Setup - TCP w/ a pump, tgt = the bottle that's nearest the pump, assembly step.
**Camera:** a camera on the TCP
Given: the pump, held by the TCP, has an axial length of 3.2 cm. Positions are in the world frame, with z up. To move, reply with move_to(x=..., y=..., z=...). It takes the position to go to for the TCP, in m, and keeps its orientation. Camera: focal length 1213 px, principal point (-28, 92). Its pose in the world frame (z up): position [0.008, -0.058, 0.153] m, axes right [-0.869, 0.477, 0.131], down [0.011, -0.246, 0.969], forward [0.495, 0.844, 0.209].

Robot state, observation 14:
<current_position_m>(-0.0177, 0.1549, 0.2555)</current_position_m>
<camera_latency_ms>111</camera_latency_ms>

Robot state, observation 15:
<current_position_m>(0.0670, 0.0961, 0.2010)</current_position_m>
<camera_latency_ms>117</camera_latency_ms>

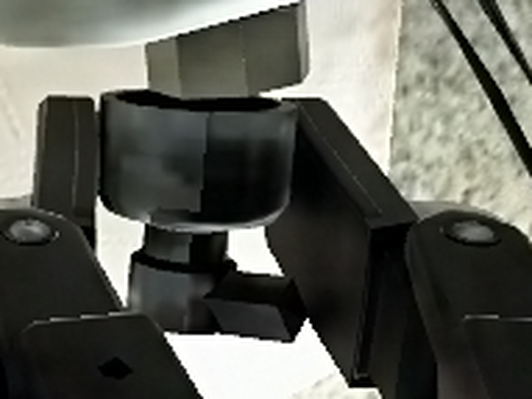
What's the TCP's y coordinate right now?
0.0961 m
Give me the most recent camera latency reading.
117 ms
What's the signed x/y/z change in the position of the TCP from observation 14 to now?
(0.0847, -0.0588, -0.0545)
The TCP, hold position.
move_to(x=0.0670, y=0.0961, z=0.2010)
